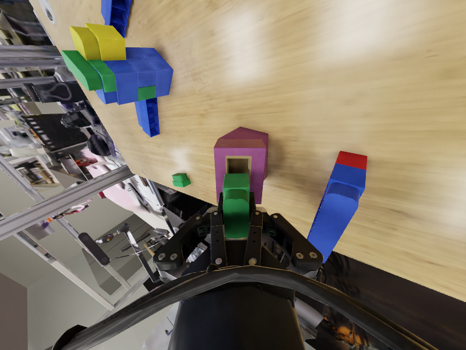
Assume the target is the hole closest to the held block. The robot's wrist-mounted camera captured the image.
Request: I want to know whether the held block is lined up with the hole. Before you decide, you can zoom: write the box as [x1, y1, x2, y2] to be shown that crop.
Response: [180, 160, 280, 260]
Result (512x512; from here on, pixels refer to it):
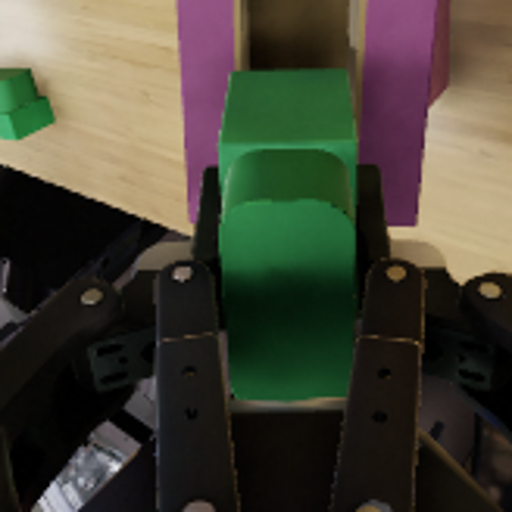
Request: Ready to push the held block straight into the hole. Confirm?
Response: No. Move the held block 2.1 mm to the right and 16.8 mm toward the viewer. Then slide it straight in.
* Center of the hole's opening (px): (298, 98)
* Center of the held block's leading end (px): (291, 169)
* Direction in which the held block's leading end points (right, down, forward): [0.03, -0.44, 0.90]
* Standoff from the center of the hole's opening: 11.5 mm
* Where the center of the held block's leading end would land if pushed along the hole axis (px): (291, 148)
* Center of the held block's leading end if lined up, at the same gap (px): (298, 118)
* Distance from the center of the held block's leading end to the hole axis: 16.9 mm
